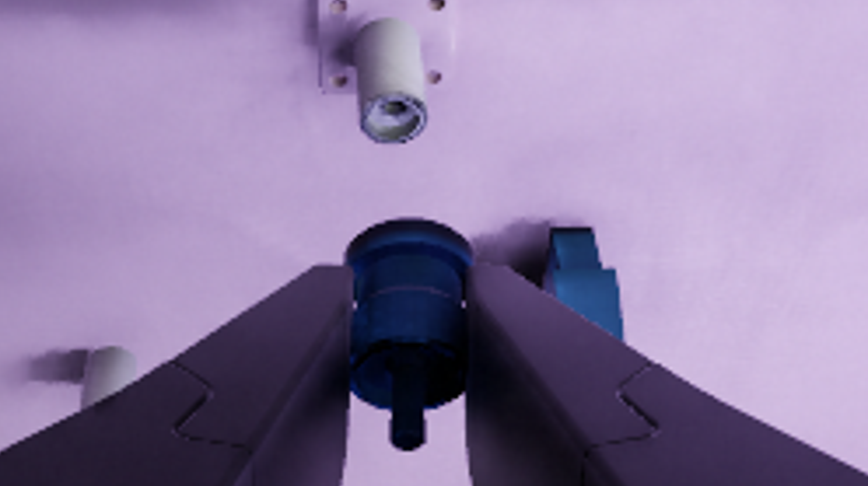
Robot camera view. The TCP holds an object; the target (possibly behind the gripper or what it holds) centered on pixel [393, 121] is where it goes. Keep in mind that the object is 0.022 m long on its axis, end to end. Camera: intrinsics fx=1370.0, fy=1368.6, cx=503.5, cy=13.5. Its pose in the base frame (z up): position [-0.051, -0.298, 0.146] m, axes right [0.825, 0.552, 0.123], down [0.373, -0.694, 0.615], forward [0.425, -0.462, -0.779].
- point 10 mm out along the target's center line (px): x=398, y=179
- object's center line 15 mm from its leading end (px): x=408, y=380
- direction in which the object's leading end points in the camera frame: [-0.04, -0.66, 0.75]
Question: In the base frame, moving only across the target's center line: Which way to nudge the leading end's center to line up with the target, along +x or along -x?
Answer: +x
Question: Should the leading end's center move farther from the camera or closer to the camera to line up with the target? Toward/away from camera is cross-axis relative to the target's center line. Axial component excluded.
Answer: farther
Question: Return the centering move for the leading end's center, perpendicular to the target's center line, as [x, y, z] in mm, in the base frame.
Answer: [1.5, -2.9, 0.0]
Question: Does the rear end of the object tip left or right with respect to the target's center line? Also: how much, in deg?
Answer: 4.6° left
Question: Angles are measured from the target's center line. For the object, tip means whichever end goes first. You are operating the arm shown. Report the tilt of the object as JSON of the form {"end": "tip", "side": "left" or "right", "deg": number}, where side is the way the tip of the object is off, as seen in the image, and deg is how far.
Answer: {"end": "tip", "side": "right", "deg": 4.6}
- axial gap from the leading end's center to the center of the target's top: 24.8 mm
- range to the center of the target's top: 16.7 cm
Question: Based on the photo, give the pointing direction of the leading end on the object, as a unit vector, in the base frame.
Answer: [0.04, 0.09, -1.00]
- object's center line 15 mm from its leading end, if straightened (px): x=420, y=374
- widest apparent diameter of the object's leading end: 131 px
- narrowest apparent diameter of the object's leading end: 83 px
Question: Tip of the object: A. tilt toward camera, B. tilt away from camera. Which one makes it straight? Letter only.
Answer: B
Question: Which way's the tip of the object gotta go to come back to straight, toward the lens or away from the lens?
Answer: Away
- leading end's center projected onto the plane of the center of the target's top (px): x=395, y=100
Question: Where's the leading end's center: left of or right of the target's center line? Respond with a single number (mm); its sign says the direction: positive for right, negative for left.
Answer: 0.4
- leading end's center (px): x=409, y=257
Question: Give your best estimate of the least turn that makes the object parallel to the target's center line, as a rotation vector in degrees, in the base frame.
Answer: [-5, 2, 0]
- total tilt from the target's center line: 5.4°
